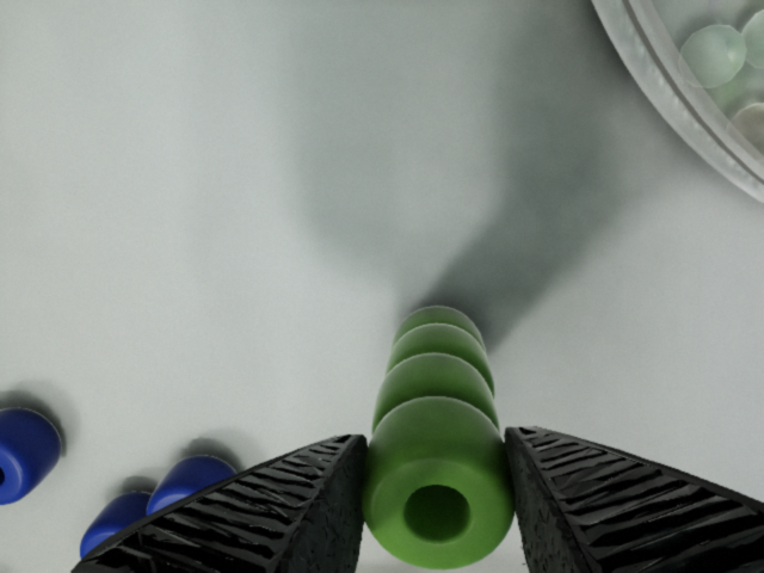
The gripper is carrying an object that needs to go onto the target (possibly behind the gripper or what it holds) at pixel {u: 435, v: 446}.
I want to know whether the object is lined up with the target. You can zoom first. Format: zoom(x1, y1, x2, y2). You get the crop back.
zoom(320, 330, 540, 550)
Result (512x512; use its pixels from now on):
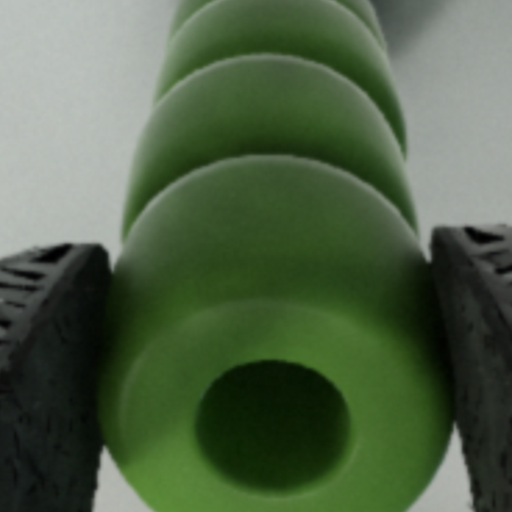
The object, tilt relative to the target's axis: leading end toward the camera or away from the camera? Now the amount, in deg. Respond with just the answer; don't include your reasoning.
0°
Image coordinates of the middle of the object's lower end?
(270, 278)
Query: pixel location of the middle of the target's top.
(270, 270)
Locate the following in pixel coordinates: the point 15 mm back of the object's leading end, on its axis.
(273, 391)
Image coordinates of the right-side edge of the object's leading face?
(422, 276)
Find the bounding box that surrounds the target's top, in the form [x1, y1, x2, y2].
[126, 141, 417, 390]
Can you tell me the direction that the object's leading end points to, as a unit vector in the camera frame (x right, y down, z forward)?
[0.08, -0.31, 0.95]
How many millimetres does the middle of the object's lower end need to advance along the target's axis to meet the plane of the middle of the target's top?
2 mm
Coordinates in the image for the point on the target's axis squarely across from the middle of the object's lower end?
(270, 280)
